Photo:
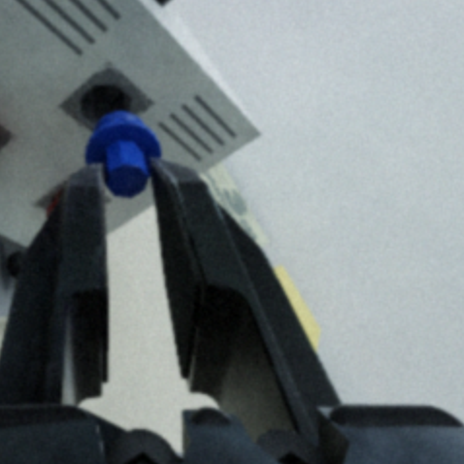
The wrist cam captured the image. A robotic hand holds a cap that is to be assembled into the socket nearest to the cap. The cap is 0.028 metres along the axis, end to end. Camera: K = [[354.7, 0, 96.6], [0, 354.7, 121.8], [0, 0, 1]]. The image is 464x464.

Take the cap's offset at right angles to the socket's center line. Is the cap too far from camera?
No
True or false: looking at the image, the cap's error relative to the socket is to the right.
True
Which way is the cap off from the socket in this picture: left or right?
right
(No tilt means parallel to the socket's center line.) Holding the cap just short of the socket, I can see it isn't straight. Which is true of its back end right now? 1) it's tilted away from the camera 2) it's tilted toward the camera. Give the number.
2
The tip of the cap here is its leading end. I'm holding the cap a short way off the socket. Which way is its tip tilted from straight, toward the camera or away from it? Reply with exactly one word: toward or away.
away
